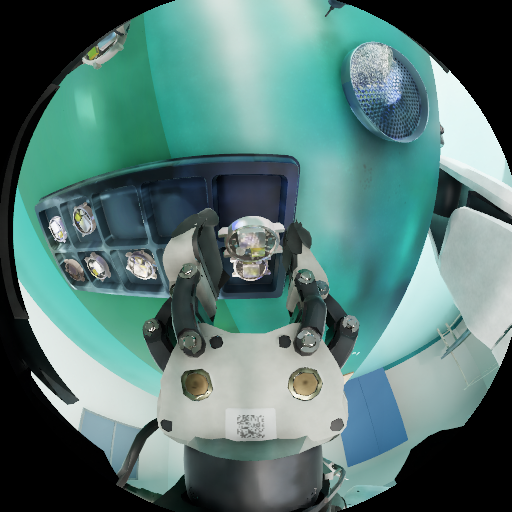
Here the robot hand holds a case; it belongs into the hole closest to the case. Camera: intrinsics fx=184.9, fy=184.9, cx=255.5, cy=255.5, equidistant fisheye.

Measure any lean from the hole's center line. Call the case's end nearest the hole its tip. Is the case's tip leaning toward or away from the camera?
It's leaning toward the camera.
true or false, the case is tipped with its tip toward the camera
true
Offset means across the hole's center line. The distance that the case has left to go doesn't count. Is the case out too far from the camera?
Yes
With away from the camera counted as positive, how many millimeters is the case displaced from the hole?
4.9 mm
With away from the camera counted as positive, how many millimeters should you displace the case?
-4.9 mm
